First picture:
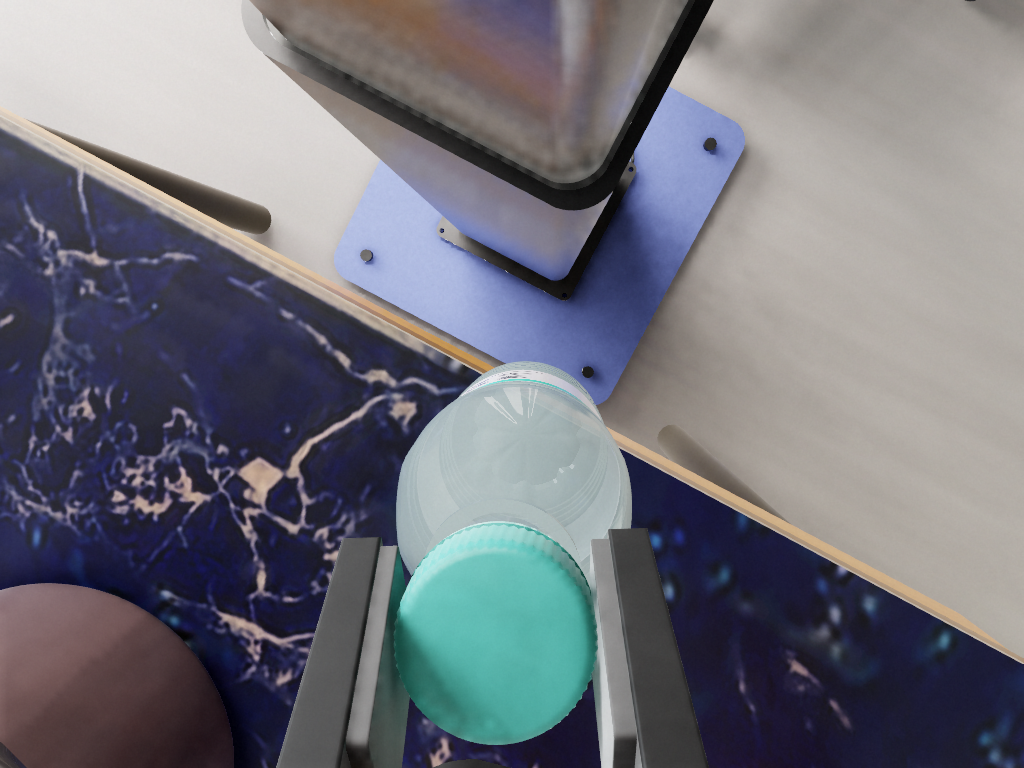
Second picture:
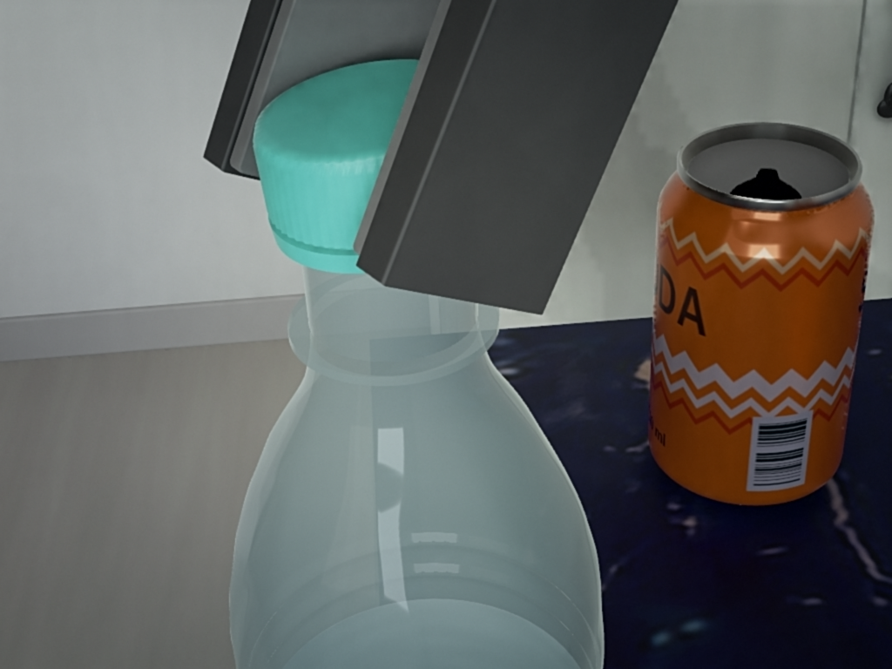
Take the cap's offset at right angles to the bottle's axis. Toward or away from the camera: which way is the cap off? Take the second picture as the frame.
Away from the camera

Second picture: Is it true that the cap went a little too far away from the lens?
Yes

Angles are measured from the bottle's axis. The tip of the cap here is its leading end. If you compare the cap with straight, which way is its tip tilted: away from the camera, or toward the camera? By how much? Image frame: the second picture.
Away from the camera, 2 degrees

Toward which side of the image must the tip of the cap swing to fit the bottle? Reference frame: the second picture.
Left

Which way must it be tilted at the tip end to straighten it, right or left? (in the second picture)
left
